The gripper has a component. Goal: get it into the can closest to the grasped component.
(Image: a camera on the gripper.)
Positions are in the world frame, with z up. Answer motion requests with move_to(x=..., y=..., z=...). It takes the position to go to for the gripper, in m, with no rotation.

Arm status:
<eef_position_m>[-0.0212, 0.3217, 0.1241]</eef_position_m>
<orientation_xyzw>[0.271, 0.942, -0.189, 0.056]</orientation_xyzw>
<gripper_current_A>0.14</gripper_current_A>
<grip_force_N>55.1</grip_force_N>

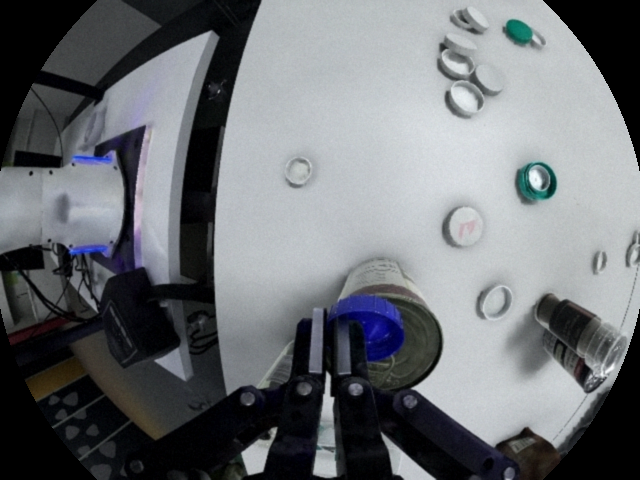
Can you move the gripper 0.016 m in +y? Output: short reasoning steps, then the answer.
Now at [-0.0212, 0.3217, 0.1241]
Move by [0.0000, 0.0160, 0.0000]
x: -0.0212 + 0.0000 = -0.0212
y: 0.3217 + 0.0160 = 0.3377
z: 0.1241 + 0.0000 = 0.1241
Answer: move_to(x=-0.0212, y=0.3377, z=0.1241)

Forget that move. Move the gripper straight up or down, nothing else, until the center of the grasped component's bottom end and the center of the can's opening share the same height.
move_to(x=-0.0212, y=0.3217, z=0.1158)

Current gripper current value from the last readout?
0.14 A
